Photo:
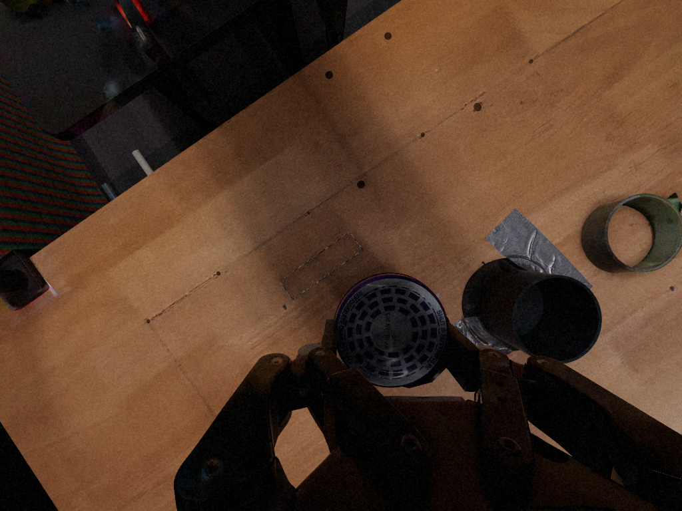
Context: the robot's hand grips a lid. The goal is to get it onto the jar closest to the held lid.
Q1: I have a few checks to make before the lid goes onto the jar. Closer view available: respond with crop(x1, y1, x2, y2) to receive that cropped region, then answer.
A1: crop(280, 190, 510, 420)
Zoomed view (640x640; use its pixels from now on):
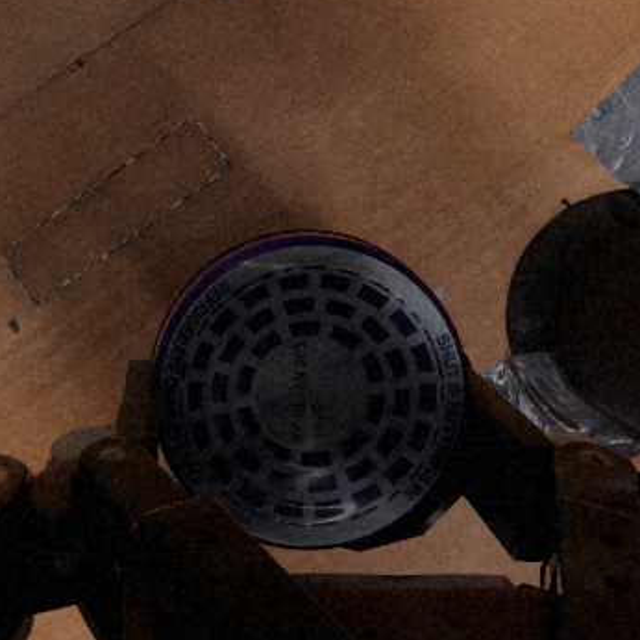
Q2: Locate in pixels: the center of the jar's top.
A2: (357, 423)
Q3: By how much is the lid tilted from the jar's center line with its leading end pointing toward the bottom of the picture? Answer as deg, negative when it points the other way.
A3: -2.6
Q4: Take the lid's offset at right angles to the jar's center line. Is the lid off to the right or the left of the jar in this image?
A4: The left
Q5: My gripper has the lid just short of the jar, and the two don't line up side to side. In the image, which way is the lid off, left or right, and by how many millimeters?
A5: Left, 15 mm
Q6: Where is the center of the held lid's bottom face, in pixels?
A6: (302, 381)
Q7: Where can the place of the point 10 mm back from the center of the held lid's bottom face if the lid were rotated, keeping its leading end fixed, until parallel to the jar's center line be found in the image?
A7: (310, 395)
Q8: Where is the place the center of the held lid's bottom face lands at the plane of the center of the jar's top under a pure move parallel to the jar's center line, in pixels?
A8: (293, 365)
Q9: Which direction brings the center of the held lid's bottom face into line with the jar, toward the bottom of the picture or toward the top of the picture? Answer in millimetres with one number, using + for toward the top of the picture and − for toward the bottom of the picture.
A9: -14
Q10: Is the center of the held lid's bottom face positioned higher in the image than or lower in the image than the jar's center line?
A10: higher
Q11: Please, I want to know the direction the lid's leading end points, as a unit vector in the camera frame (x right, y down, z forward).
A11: [-0.01, -0.05, 1.00]
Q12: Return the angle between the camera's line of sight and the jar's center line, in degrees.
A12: 22.8°
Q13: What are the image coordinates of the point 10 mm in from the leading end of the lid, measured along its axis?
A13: (312, 398)
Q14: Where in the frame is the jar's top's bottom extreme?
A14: (357, 552)
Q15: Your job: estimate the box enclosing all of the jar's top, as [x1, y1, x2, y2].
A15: [230, 296, 485, 550]
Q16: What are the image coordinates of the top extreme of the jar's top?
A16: (357, 294)
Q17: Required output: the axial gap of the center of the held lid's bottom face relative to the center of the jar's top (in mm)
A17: 13 mm
